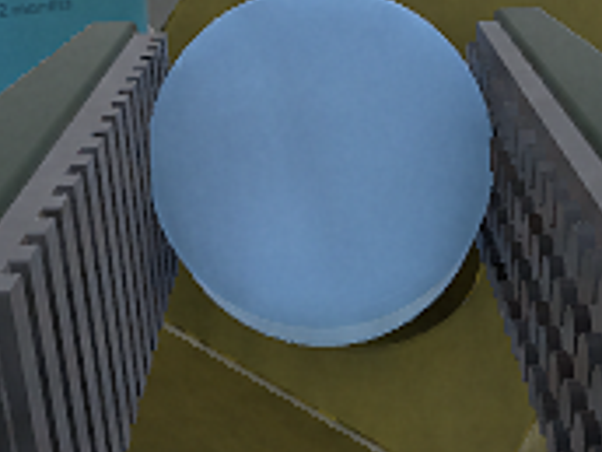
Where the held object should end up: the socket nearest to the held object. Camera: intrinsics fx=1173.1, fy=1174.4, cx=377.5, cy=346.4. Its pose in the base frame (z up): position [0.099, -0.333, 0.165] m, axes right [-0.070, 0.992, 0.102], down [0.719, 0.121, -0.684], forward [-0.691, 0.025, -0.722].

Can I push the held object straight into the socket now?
No. Move the held object 4.5 mm right and 2.2 mm up in the image. Then guide it straight in.
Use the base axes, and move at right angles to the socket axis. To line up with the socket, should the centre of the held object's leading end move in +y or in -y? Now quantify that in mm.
4.2 mm +y
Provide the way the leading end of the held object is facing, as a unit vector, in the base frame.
[-0.63, 0.01, -0.77]
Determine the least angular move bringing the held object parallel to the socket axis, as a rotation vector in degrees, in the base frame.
[0, -1, 0]
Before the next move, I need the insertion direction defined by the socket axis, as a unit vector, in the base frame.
[-0.62, 0.00, -0.79]
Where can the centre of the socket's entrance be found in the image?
(363, 214)
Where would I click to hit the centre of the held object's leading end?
(324, 195)
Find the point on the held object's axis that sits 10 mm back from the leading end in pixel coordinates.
(322, 173)
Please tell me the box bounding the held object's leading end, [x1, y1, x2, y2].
[173, 47, 475, 345]
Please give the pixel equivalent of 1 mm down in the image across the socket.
8.2
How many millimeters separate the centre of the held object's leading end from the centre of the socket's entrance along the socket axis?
Unclear from nearly end-on: probably 16 to 31 mm. A look from the side would help.
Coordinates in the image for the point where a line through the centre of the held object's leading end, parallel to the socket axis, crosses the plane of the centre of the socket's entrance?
(326, 231)
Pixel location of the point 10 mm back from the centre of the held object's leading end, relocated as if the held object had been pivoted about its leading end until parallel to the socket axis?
(324, 171)
